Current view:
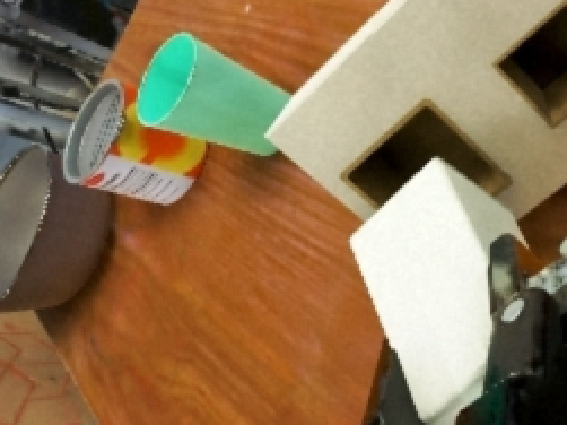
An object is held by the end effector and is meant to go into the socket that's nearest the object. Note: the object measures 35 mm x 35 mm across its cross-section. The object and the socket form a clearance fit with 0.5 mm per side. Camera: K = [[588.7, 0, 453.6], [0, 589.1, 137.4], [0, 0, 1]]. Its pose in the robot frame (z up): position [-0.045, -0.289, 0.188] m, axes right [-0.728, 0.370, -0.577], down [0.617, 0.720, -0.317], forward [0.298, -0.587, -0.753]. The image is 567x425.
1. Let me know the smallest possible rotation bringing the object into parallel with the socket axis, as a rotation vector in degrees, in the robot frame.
[20, 4, -7]
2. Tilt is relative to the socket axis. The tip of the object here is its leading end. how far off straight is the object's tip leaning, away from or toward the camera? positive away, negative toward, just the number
-8°
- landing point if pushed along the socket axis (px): [435, 188]
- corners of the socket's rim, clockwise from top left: [345, 176], [426, 104], [506, 181], [425, 246]
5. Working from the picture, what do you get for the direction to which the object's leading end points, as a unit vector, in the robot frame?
[0.13, -0.96, -0.23]
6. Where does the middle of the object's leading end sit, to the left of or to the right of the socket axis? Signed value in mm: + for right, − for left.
3.1
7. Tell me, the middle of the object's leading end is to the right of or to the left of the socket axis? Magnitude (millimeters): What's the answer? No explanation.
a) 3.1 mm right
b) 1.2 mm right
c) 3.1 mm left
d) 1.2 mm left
a
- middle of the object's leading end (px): [432, 223]
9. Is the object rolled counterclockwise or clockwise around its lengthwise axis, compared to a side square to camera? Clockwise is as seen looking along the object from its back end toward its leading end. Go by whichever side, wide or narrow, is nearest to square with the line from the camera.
counterclockwise
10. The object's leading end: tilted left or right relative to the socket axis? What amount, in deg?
20° left
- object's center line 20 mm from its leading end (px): [454, 272]
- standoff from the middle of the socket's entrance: 19.8 mm
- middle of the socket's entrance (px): [426, 179]
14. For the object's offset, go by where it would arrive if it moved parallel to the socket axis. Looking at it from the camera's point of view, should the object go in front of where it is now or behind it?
front
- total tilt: 22°
